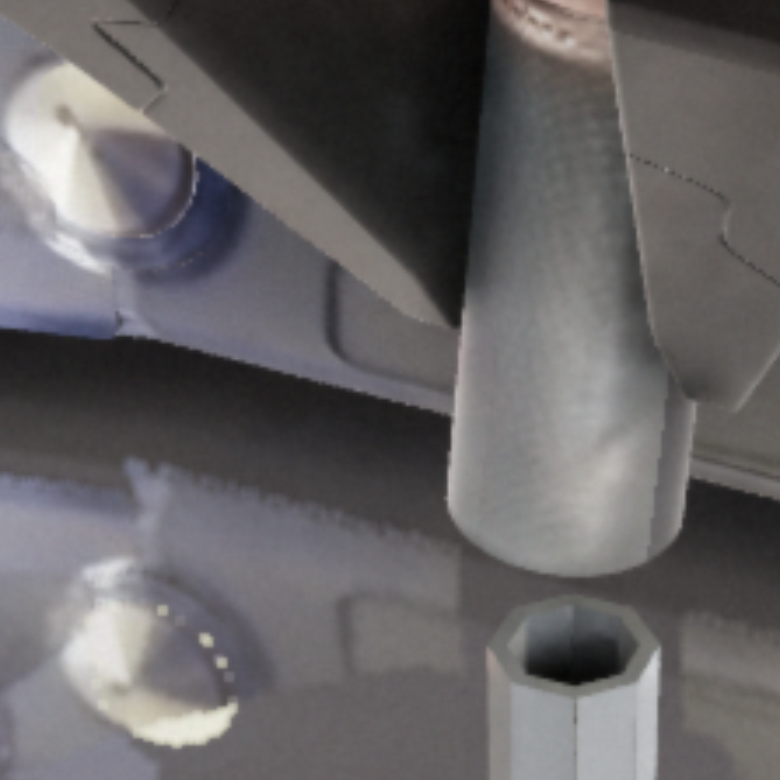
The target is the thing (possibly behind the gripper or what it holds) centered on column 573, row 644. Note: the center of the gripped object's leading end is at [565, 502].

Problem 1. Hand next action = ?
Swing the gripped object's top 4° left and 2° away from the camera, pivoting on its bottom. Move the gripped object 1.8 mm away from the camera. Then push it straight on.
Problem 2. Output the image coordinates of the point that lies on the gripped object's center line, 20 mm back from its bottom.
[590, 269]
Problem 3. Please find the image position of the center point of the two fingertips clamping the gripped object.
[576, 319]
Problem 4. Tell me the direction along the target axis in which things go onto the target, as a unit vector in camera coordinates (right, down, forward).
[-0.01, 0.83, 0.56]
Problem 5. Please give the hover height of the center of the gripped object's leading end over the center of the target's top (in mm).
14.3
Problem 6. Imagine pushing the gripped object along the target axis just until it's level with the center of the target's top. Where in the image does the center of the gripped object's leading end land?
[563, 659]
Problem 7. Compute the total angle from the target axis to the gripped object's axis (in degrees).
5
